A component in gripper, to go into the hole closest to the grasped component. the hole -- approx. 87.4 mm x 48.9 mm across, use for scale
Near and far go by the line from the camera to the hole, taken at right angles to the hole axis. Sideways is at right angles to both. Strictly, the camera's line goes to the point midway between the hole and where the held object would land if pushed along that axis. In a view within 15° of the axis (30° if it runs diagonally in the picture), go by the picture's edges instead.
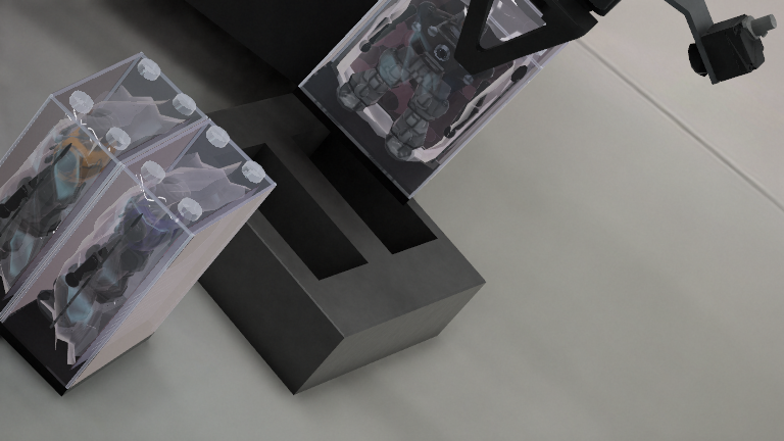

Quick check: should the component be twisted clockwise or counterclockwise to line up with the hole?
clockwise
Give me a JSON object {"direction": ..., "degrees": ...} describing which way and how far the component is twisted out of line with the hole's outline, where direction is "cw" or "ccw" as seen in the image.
{"direction": "ccw", "degrees": 13}
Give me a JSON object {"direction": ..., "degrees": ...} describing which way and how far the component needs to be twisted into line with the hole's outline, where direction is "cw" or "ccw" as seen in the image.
{"direction": "cw", "degrees": 13}
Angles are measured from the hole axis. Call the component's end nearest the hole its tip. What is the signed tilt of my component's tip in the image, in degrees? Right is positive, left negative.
-4°
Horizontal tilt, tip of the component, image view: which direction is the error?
Left
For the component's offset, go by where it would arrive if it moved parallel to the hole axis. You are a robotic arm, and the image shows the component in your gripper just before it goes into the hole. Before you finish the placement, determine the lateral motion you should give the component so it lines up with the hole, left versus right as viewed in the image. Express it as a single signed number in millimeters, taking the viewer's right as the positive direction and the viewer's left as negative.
+18.8 mm
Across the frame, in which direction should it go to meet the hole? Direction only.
right
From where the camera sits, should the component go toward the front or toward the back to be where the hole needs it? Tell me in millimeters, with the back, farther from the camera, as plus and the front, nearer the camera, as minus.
+10.5 mm
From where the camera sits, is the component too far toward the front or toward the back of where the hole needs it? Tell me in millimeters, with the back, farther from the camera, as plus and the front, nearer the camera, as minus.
-10.5 mm
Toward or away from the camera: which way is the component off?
Toward the camera
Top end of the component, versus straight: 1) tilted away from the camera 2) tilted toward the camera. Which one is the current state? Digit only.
2
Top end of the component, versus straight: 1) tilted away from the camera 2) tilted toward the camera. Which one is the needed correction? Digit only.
1
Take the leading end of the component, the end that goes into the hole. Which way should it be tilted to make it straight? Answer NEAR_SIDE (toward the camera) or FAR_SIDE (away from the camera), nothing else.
NEAR_SIDE
